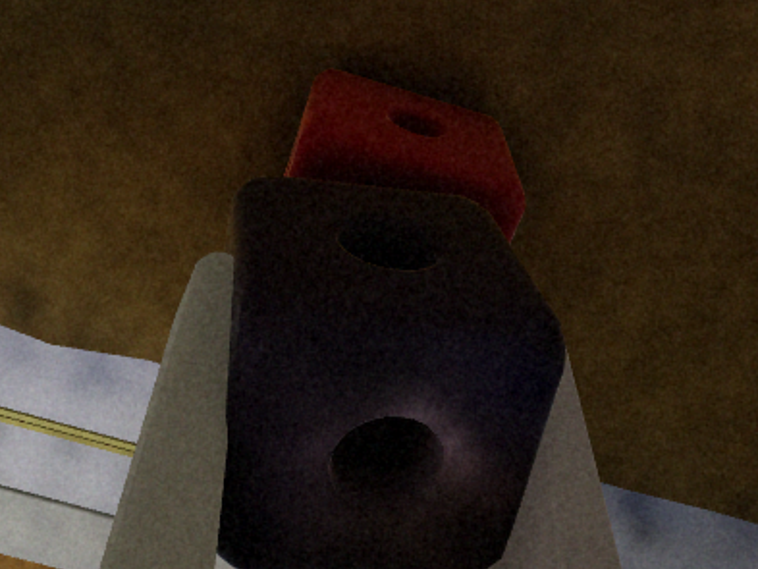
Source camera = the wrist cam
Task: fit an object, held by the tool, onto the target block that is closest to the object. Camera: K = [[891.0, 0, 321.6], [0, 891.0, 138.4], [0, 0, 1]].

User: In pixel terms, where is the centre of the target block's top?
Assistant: [380, 266]
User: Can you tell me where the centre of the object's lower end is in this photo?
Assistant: [340, 289]
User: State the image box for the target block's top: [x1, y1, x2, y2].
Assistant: [246, 135, 527, 384]
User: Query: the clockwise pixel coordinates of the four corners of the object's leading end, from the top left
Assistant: [237, 166], [483, 193], [429, 395], [204, 380]
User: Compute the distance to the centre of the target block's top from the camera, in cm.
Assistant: 12.9 cm
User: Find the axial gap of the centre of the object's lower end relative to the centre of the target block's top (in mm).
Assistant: 5.1 mm
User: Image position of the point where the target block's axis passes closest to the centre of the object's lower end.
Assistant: [380, 284]
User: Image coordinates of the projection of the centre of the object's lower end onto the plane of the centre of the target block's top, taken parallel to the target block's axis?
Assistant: [342, 270]
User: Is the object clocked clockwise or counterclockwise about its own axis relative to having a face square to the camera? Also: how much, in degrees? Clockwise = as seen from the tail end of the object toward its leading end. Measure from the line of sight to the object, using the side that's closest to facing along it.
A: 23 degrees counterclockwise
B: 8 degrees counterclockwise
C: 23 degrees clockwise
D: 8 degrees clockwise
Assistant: C
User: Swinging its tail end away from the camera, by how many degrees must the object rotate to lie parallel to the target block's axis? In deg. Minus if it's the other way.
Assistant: 0
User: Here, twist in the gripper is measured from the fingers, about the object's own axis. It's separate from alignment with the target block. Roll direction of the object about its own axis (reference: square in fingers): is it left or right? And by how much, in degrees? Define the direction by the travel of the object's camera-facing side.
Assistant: left, 5 degrees
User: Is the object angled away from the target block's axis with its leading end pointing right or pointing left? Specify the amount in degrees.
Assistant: left, 11 degrees
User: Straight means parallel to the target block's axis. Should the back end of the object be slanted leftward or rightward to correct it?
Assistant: It should be slanted leftward.
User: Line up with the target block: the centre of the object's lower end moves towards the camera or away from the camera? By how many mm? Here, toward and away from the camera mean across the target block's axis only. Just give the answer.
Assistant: towards, 1.1 mm
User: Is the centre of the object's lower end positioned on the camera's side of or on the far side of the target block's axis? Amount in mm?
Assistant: far side, 1.1 mm
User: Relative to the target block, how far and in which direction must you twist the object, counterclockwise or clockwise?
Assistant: Twist it 6° clockwise.
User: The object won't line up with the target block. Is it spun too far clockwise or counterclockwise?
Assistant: It's spun 6° too far counterclockwise.
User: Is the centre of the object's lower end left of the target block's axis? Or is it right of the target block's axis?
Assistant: left
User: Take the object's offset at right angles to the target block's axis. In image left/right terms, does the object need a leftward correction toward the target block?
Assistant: No
